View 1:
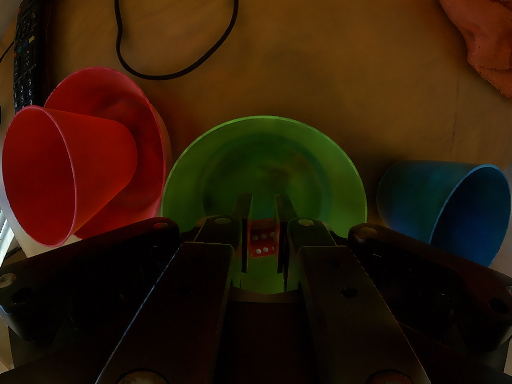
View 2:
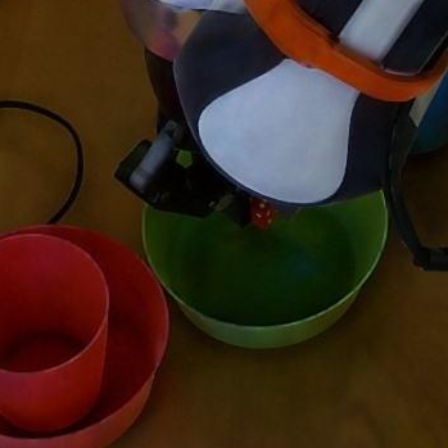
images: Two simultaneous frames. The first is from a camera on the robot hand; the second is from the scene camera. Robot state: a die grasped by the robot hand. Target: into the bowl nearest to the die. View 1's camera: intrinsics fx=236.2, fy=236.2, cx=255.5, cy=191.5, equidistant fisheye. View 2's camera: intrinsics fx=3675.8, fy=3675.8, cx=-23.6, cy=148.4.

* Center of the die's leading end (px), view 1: (264, 231)
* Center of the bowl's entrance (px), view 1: (263, 228)
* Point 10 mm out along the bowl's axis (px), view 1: (263, 236)
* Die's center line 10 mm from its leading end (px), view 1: (264, 239)
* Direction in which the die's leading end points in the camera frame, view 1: [0.04, -0.25, 0.97]
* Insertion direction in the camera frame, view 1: [0.03, -0.25, 0.97]
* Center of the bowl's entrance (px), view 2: (264, 221)
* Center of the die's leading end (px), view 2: (261, 212)
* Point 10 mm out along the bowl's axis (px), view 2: (263, 211)
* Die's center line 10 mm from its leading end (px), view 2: (260, 202)
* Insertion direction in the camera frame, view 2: [0.13, 0.53, 0.84]
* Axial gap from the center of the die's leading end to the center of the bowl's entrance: 7 mm
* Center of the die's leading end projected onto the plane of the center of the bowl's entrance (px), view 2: (262, 219)
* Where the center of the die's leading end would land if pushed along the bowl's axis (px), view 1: (264, 226)
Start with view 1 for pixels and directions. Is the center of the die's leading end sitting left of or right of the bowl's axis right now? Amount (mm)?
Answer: 0 mm
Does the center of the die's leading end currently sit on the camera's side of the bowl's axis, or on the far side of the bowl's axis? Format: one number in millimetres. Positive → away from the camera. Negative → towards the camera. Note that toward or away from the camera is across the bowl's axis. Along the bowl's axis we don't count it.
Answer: -1
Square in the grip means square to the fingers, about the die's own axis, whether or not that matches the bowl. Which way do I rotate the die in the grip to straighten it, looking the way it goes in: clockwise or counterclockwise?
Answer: clockwise
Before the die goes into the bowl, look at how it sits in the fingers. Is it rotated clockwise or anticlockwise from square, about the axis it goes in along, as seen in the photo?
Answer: It's rotated anticlockwise from square.
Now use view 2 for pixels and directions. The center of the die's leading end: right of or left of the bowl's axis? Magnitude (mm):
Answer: Left, 1 mm
